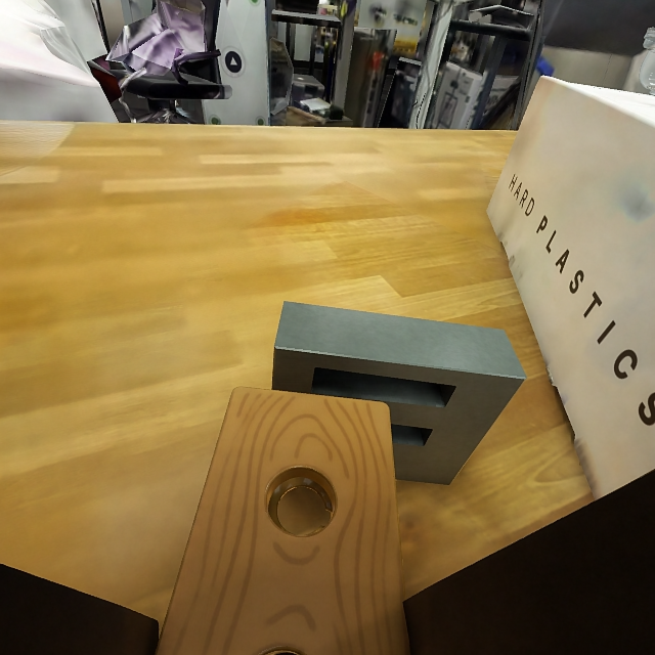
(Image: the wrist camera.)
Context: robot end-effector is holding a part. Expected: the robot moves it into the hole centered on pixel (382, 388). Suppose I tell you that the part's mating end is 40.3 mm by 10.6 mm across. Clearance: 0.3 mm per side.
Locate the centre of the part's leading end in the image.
(310, 400)
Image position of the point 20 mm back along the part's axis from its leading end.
(302, 473)
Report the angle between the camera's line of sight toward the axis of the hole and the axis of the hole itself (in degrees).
50
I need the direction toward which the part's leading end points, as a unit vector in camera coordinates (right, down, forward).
[0.05, -0.69, 0.72]
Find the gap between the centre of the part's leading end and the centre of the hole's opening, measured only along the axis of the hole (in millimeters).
9
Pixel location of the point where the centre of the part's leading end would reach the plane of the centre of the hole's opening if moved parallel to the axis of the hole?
(312, 376)
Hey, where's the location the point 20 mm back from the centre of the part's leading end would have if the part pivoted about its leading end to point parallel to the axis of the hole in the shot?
(303, 471)
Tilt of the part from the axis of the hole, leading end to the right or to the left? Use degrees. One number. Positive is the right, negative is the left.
1
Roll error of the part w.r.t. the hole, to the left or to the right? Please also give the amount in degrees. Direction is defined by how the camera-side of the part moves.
3 deg left
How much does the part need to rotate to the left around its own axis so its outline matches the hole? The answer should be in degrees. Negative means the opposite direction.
-3
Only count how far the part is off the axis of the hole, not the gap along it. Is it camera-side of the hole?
Yes.
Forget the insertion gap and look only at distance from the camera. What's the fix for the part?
Move it away from the camera.
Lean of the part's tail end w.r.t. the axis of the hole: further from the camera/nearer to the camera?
Further
